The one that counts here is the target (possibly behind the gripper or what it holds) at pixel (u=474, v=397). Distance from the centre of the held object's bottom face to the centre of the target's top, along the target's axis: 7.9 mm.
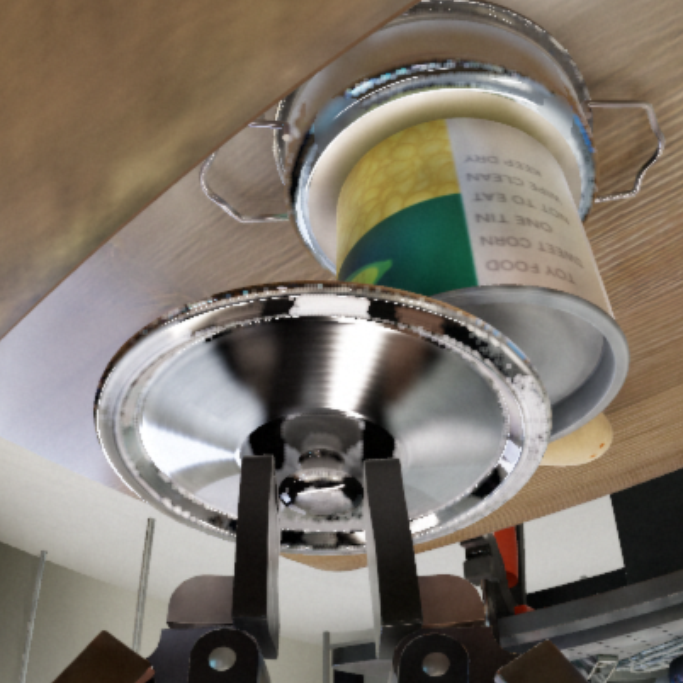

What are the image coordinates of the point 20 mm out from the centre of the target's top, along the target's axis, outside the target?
(485, 480)
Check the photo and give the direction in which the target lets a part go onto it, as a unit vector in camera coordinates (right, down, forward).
[0.00, -0.78, 0.63]
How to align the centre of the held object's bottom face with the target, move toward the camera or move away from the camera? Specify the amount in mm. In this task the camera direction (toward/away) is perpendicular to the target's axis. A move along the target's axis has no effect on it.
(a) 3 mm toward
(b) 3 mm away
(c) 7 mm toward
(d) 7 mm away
a
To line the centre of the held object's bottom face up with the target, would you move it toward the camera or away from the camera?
toward
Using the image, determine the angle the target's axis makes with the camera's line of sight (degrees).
58 degrees
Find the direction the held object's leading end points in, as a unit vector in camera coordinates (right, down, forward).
[0.00, -0.71, 0.71]
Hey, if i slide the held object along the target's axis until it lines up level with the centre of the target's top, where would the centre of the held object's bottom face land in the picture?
(323, 414)
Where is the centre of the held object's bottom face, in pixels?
(322, 445)
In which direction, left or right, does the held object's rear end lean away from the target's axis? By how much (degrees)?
right, 1 degree
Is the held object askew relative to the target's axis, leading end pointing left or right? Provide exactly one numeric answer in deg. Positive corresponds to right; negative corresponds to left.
-1
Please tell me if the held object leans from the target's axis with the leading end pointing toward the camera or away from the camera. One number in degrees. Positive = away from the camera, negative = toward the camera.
6
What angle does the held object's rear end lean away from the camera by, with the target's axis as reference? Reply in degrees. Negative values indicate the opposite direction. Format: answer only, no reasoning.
-6
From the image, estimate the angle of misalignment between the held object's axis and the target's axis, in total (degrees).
6 degrees
